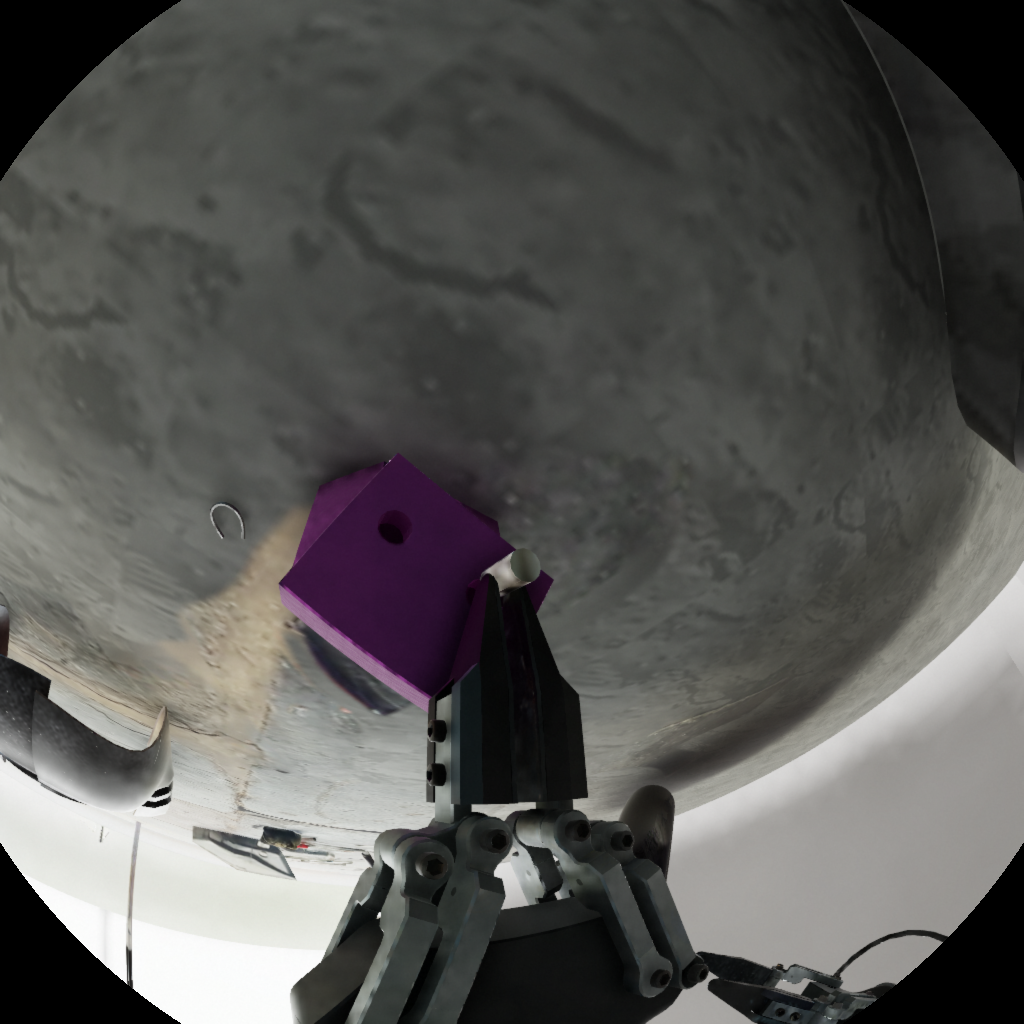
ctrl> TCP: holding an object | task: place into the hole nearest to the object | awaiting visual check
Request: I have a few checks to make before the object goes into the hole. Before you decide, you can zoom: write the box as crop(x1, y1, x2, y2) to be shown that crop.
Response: crop(430, 530, 530, 630)
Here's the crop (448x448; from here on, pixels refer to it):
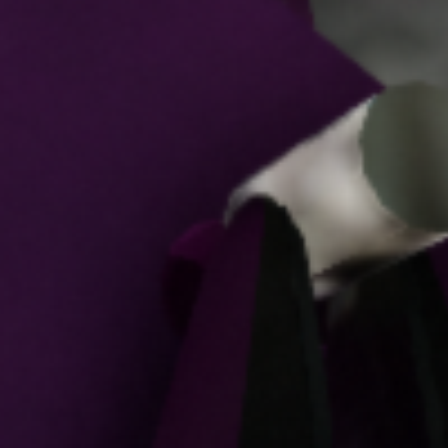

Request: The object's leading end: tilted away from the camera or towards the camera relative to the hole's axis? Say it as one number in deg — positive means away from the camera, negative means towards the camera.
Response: -1

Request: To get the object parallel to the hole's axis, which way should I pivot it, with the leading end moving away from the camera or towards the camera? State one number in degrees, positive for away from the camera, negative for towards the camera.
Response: +1

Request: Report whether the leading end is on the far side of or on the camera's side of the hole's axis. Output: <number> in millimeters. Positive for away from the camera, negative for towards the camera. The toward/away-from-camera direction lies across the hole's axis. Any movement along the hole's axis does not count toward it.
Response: +3.2

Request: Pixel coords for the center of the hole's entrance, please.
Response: (233, 293)

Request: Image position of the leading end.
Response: (287, 236)

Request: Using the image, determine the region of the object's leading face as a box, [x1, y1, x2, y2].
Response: [223, 169, 349, 304]

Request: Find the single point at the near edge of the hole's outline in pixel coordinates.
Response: (169, 326)

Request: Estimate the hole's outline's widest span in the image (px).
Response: 156

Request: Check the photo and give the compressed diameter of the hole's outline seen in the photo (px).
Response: 137

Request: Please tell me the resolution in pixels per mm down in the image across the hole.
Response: 15.3

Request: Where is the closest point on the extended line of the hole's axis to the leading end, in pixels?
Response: (261, 279)

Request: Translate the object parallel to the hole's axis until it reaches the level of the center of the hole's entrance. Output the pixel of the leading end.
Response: (259, 251)

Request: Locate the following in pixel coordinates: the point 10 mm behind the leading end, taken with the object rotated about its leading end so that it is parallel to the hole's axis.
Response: (360, 197)

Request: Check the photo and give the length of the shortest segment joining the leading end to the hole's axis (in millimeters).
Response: 3.6

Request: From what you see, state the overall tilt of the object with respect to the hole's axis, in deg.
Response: 1
